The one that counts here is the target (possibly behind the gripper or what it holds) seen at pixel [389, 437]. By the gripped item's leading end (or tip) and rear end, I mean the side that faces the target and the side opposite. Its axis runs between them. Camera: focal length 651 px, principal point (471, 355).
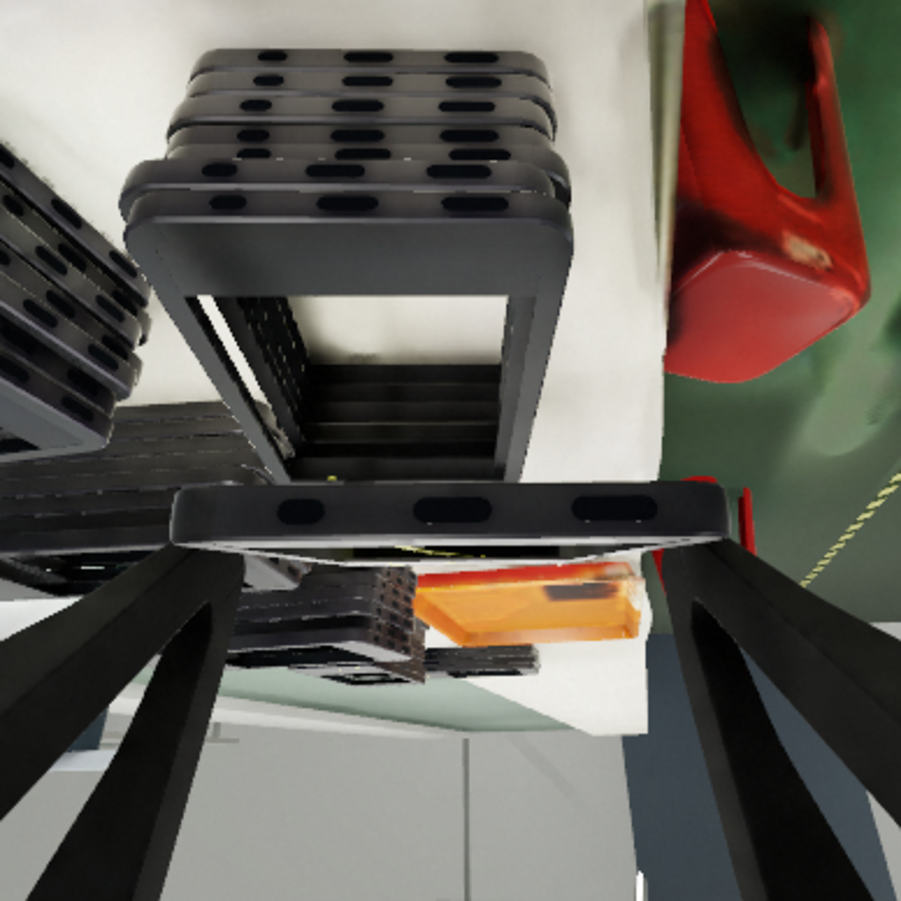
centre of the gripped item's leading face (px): (455, 522)
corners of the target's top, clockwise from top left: (99, 217), (585, 219), (510, 530), (304, 531)
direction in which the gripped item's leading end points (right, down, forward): [-0.01, -0.95, 0.32]
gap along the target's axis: 22.7 mm
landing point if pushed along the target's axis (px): (455, 438)
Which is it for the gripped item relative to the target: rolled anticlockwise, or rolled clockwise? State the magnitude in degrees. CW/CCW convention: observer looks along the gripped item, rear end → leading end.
0°
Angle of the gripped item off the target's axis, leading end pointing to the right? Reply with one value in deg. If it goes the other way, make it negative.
-1
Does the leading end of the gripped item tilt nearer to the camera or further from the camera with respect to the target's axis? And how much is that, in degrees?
13° nearer
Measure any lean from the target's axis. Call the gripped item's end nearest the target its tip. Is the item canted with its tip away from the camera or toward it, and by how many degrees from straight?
Tip toward the camera, 13°
